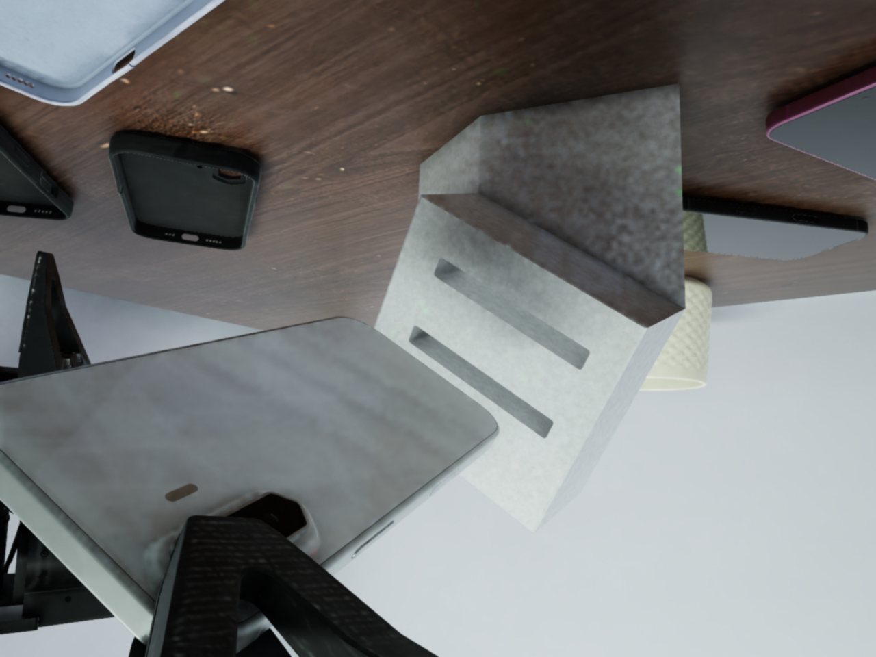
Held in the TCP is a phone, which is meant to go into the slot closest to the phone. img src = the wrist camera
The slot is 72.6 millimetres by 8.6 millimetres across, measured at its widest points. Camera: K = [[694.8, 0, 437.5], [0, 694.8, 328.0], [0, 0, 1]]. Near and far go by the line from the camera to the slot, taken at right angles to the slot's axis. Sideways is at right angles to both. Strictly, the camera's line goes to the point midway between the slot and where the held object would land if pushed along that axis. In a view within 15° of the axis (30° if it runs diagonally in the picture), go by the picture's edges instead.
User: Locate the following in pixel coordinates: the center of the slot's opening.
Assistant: (476, 379)

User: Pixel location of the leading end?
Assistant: (423, 374)

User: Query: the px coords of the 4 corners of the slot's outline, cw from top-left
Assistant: (414, 324), (554, 421), (545, 439), (408, 341)

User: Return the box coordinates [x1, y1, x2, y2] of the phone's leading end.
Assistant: [358, 321, 493, 429]

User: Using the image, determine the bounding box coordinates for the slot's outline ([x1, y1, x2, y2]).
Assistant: [408, 324, 554, 439]

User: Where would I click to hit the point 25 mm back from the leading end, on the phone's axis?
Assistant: (391, 388)

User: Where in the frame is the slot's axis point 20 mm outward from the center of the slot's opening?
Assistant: (448, 391)

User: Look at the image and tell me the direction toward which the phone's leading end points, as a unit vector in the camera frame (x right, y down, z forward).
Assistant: [0.41, -0.12, 0.91]

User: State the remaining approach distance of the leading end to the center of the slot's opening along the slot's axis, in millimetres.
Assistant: 35 mm

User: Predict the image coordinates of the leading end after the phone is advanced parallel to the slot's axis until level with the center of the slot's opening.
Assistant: (475, 354)

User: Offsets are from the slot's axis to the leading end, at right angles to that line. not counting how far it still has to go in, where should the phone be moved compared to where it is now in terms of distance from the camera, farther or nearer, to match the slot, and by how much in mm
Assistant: farther, 4 mm

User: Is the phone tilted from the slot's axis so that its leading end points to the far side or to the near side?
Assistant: Far side

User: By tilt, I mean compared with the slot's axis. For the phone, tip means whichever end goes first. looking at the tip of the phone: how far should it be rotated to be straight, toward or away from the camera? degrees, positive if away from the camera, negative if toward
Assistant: -11.7°

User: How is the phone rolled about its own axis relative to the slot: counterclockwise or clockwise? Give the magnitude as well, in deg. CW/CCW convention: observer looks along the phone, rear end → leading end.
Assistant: 3.9° clockwise

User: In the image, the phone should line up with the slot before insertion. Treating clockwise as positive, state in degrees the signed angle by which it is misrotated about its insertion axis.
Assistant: +3.9°
